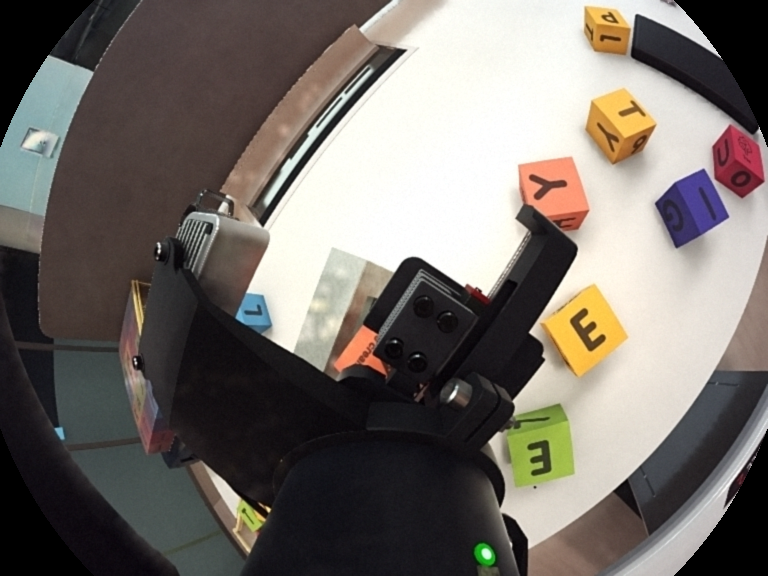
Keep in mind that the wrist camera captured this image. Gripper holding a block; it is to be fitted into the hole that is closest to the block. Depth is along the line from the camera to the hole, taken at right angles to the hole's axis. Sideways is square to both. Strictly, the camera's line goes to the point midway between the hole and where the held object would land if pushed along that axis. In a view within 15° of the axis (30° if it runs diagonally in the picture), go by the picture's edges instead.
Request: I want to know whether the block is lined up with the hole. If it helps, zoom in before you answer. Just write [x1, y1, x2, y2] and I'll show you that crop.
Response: [270, 230, 430, 390]
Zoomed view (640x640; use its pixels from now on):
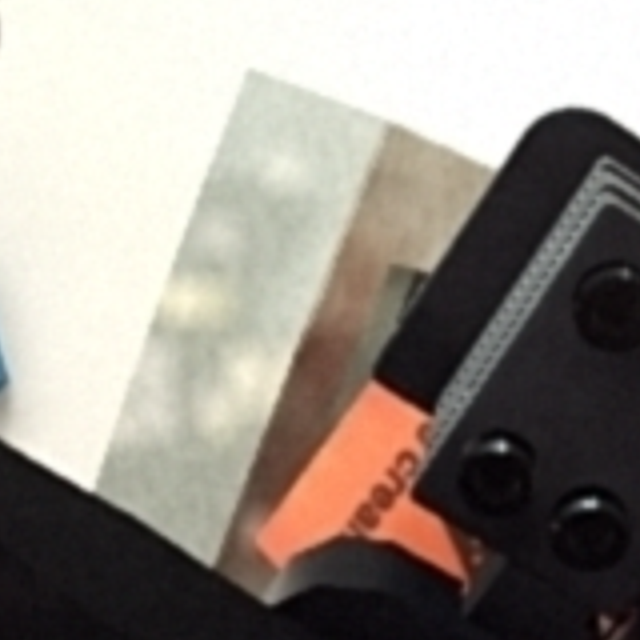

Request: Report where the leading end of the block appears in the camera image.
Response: x=429, y=428

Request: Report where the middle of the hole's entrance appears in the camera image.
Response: x=407, y=404

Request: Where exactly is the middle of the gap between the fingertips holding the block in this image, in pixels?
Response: x=511, y=496

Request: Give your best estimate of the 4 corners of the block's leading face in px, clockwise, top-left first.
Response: x=448, y=273, x=576, y=331, x=415, y=543, x=252, y=541

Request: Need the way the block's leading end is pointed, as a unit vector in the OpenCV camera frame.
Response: [-0.67, -0.54, 0.51]

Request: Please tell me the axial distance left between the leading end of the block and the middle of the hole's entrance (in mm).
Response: 16 mm

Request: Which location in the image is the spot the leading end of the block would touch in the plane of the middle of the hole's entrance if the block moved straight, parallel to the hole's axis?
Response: x=353, y=389

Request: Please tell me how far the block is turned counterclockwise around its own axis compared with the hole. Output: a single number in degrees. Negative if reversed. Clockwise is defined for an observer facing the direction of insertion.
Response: -5

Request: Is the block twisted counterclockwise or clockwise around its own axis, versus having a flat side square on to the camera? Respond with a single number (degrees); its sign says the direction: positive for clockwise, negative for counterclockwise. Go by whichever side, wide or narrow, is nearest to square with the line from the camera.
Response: -15

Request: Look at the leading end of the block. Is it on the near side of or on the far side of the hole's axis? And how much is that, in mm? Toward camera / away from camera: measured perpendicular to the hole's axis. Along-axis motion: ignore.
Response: near side, 21 mm

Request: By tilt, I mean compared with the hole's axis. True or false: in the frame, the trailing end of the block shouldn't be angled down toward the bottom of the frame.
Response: True

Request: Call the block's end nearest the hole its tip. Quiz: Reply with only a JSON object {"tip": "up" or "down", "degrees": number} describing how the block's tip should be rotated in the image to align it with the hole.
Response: {"tip": "down", "degrees": 14}
